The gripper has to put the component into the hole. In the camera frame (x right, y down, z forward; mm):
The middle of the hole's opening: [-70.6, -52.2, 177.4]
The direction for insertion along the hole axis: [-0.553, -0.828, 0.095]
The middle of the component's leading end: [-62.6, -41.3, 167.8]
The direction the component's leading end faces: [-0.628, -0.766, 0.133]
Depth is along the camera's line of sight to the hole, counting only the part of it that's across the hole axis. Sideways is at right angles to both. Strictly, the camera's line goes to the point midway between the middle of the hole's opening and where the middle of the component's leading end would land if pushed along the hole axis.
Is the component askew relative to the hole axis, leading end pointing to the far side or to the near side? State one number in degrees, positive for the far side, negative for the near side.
+3.2

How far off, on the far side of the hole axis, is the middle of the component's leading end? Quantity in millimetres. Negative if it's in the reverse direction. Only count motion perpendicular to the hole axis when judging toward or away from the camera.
-8.2

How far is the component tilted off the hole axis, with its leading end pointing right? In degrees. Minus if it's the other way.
-5.0

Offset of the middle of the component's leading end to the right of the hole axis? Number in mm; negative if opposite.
-0.8
